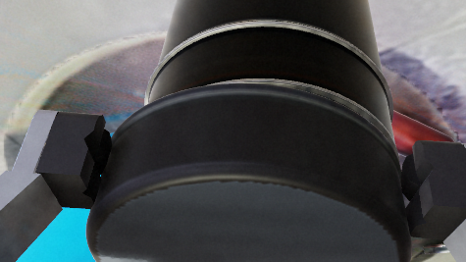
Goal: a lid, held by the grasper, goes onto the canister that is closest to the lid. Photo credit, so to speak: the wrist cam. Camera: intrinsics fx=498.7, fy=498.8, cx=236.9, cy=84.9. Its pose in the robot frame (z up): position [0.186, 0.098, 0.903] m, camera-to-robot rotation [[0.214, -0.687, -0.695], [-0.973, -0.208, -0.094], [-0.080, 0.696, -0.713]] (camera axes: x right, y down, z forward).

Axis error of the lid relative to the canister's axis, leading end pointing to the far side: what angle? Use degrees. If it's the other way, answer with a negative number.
-0.7
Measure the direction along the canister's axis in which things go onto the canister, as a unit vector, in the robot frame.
[0.00, 0.00, -1.00]
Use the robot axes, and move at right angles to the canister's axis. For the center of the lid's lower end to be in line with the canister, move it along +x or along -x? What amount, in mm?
-x, 5.3 mm
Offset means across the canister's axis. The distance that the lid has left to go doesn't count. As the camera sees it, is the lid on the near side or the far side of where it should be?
the near side
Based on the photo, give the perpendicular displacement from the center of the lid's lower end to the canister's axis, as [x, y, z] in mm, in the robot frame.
[-5.3, -5.2, 0.0]
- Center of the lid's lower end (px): [250, 185]
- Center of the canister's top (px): [264, 176]
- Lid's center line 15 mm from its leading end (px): [247, 233]
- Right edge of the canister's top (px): [397, 185]
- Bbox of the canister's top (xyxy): [134, 82, 400, 241]
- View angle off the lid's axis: 56.4 degrees
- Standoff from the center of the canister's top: 8.0 mm
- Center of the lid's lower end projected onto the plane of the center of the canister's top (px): [251, 162]
